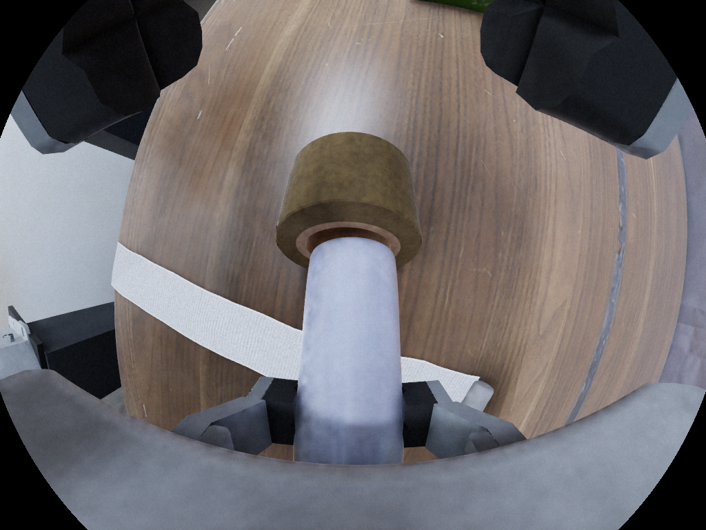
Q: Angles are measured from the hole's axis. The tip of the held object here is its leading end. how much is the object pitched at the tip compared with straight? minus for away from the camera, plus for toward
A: -6°

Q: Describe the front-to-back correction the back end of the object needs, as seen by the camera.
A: Leaning away from the camera

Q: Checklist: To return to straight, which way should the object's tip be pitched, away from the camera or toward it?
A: The tip should be pitched 6° toward the camera.

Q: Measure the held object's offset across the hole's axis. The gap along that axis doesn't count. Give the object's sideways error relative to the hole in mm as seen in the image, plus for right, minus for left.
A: +2.2 mm
